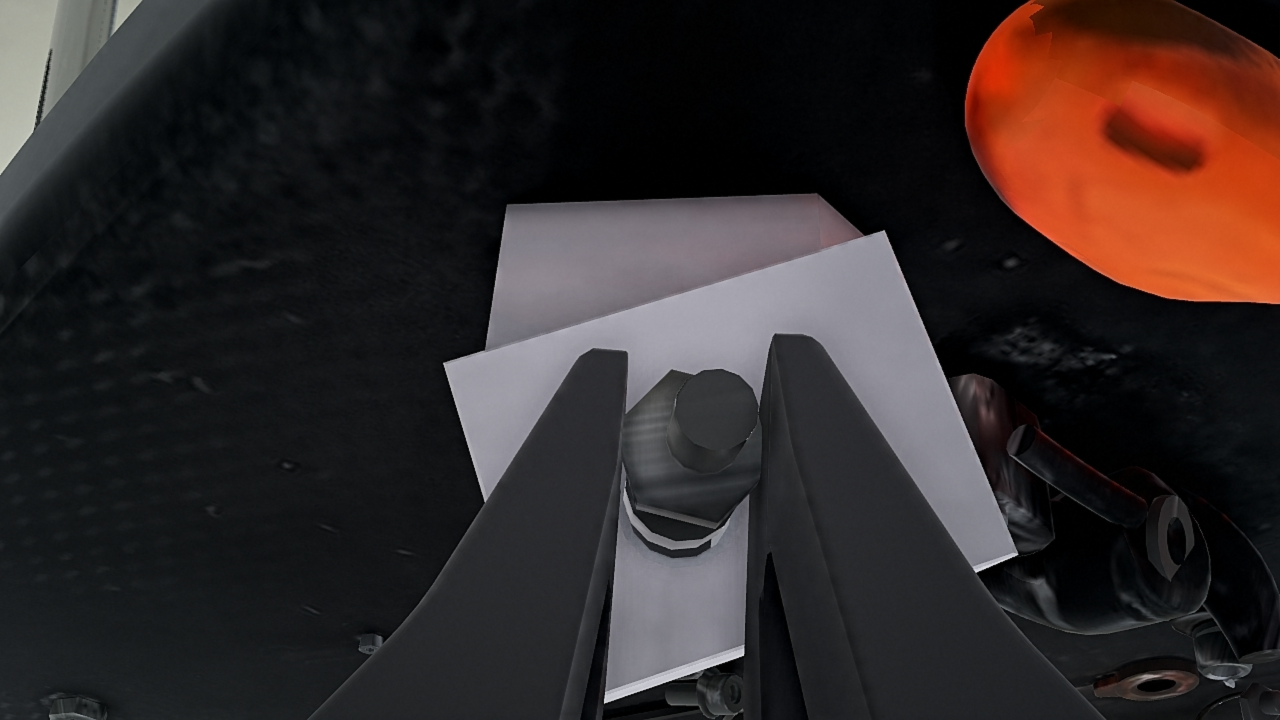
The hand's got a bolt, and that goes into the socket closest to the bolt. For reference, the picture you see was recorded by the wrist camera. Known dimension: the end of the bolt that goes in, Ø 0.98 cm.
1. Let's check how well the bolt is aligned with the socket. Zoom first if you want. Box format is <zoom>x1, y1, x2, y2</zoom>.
<zoom>520, 380, 800, 660</zoom>
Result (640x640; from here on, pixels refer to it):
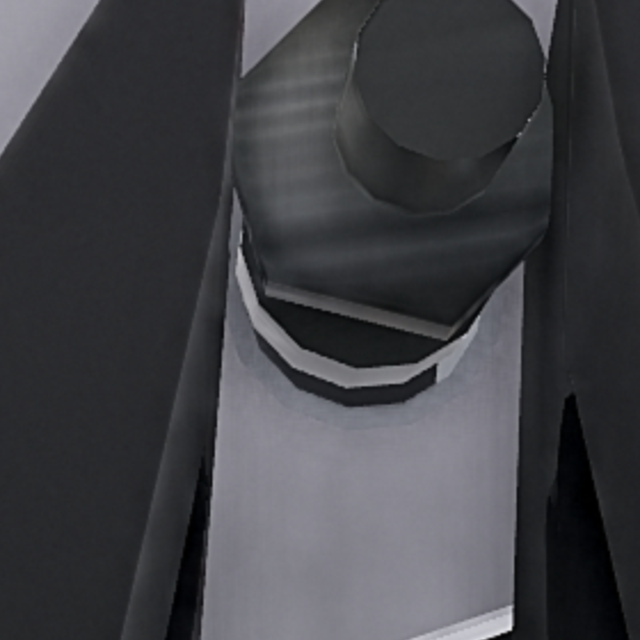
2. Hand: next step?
Move the bolt 1.0 mm right and 1.3 mm up in the image. Then guide it straight in.
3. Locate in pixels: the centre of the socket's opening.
(363, 288)
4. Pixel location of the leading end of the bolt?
(360, 265)
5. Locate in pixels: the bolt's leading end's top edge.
(359, 142)
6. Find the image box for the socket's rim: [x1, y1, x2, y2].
[243, 173, 482, 405]
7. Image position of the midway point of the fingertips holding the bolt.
(392, 48)
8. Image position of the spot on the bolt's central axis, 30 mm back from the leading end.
(437, 86)
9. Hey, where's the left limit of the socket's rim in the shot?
(242, 287)
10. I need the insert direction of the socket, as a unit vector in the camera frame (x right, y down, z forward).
[-0.04, 0.29, 0.96]
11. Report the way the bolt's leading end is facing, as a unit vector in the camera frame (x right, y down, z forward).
[-0.04, 0.28, 0.96]
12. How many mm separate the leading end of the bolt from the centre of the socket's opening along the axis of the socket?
Unclear from nearly end-on: probably 7 to 20 mm. A side view would help.
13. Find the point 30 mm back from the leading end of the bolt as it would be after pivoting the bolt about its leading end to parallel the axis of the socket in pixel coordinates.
(433, 73)
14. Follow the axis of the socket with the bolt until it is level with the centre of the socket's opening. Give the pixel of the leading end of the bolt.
(340, 318)
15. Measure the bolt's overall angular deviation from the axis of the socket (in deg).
1 degree
